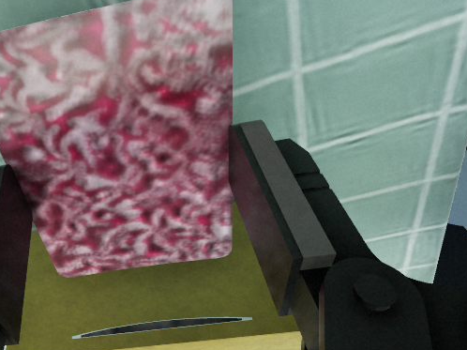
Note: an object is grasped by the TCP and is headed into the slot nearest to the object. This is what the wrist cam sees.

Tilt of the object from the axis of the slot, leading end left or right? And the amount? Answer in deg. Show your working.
Leading end at [143, 267]
50 mm back along its center line: [116, 152]
If it were straight, that would be at [118, 162]
The difference has a component of 0.2 px left
At about 4.02 px/mm, that's 0.2 / 4.02 = 0.0 mm
Its rear end leans asin(0.0 / 50) = 0° that way
Answer: 0°

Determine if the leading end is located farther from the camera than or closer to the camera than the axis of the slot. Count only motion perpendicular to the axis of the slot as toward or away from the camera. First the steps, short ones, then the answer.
Leading end at [143, 267], slot at [158, 325]
Gap along the axis ≈ 28.5 mm
Pushed straight in, it lands at [152, 305]
Its miss has a component of 20.5 px farther from the camera
Scale that way ≈ 2.7 px/mm
Offset = 20.5 / 2.7 = 7.6 mm
Answer: Farther

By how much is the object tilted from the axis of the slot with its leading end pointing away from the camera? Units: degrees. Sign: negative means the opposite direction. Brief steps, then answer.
Leading end at [143, 267]
50 mm back along its center line: [116, 152]
If it were straight, that would be at [118, 162]
The difference has a component of 10.3 px farther from the camera
At about 2.79 px/mm, that's 10.3 / 2.79 = 3.7 mm
Its rear end leans asin(3.7 / 50) = 4° that way, so its leading end points closer to the camera
Answer: -4
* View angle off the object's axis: 34°
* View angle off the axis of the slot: 23°
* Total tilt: 4°
